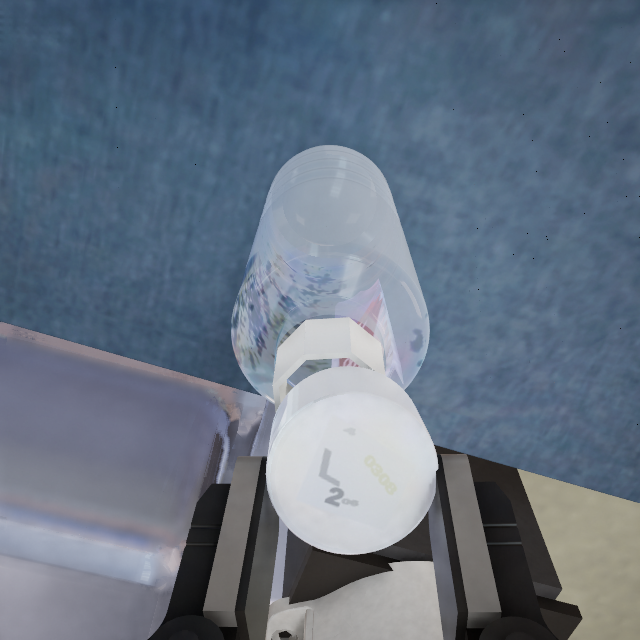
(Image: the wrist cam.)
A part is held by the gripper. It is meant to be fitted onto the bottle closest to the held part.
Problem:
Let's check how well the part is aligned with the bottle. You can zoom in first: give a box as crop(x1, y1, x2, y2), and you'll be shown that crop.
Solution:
crop(200, 330, 460, 590)
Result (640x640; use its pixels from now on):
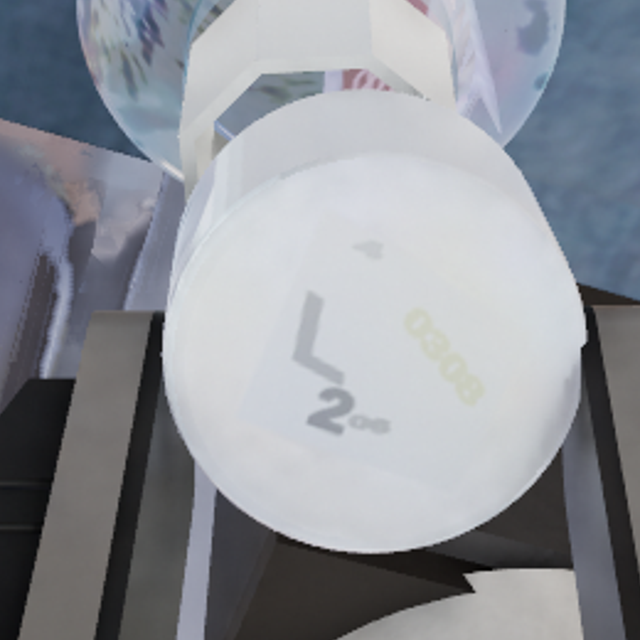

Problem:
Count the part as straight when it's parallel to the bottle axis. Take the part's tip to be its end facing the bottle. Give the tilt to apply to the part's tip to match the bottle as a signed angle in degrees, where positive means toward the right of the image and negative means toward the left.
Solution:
+3°

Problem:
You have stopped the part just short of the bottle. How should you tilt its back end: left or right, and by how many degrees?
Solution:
Left, 3°

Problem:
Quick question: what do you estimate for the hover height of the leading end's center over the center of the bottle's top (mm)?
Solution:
8.2

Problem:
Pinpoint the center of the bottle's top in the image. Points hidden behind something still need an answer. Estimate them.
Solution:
[323, 179]

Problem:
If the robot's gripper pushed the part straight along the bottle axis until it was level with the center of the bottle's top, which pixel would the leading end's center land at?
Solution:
[358, 211]

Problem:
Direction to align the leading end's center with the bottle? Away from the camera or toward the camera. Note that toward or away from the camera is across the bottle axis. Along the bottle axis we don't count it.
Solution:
toward

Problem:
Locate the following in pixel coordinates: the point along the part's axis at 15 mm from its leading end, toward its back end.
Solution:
[371, 330]

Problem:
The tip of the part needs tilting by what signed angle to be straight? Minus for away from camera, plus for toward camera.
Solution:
+15°

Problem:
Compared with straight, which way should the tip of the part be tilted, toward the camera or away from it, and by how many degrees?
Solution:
Toward the camera, 15°
